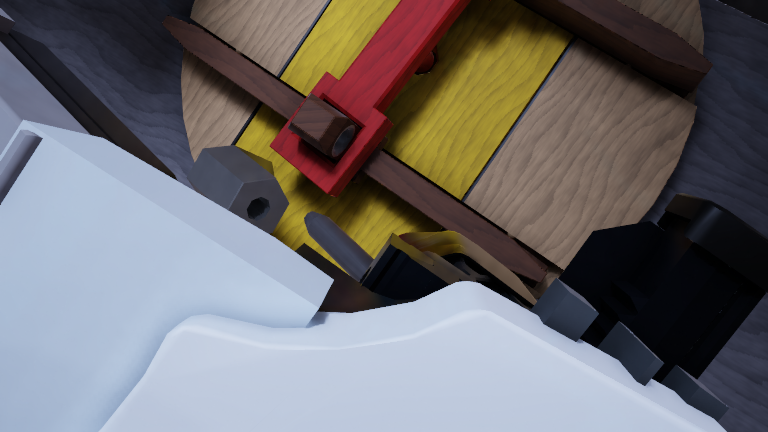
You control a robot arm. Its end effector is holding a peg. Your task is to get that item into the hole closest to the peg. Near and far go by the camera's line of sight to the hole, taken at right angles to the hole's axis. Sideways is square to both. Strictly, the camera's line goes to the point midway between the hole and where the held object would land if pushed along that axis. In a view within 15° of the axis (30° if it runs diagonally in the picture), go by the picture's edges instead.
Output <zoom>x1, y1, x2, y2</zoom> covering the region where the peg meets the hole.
<zoom>230, 110, 410, 290</zoom>
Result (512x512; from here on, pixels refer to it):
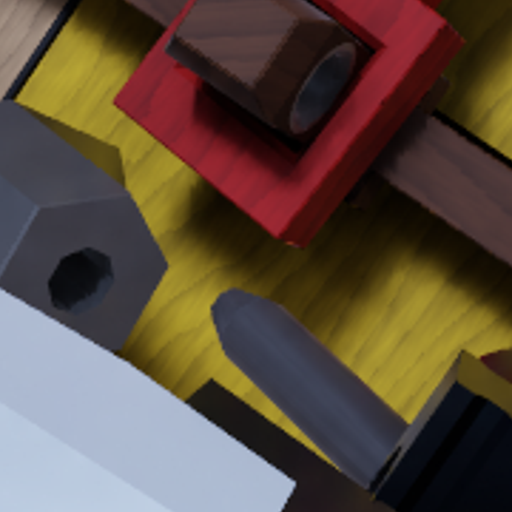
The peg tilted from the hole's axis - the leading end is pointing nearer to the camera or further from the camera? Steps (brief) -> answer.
Leading end at [226, 304]
20 mm back along its center line: [338, 412]
If it were straight, that would be at [335, 391]
The difference has a component of 17.1 px further from the camera
At about 7.4 px/mm, that's 17.1 / 7.4 = 2.3 mm
Its tail end leans asin(2.3 / 20) = 7° that way, so its leading end points nearer to the camera
Answer: Nearer
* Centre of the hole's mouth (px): [81, 281]
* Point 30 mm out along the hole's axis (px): [219, 402]
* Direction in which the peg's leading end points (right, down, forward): [-0.60, -0.52, 0.61]
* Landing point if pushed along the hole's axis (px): [110, 210]
